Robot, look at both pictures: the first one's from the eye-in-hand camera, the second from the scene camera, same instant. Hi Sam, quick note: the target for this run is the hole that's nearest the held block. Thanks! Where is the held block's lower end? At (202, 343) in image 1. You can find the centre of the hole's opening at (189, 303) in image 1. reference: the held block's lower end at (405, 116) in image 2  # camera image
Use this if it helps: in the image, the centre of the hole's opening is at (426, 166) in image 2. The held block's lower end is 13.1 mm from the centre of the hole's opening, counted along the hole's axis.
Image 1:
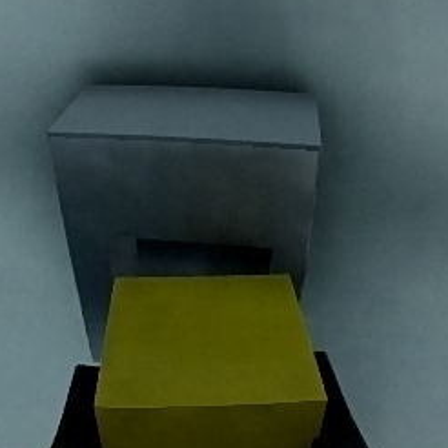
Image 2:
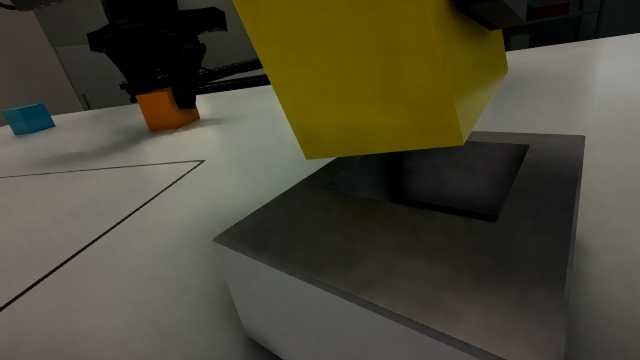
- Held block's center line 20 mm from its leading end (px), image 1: (205, 401)
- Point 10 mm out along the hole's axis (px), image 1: (183, 330)
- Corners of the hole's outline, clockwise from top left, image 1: (106, 235), (272, 248), (261, 360), (123, 346)
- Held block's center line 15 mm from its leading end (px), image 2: (388, 59)
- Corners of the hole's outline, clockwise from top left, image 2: (319, 188), (390, 136), (530, 144), (495, 222)
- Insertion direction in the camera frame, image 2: [0.16, 0.90, 0.41]
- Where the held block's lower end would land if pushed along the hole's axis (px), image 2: (408, 163)
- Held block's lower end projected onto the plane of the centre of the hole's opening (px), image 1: (209, 306)
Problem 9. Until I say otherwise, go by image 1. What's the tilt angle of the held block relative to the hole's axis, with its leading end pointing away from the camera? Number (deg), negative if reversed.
10
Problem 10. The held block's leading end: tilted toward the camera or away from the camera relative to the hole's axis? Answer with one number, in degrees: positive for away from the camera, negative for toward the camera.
10
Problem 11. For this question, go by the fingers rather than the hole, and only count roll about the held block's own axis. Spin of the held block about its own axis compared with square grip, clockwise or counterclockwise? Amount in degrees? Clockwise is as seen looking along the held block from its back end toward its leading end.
1° counterclockwise
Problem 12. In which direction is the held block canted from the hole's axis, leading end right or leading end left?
Left
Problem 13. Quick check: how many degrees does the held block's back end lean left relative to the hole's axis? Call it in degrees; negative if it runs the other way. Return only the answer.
-9
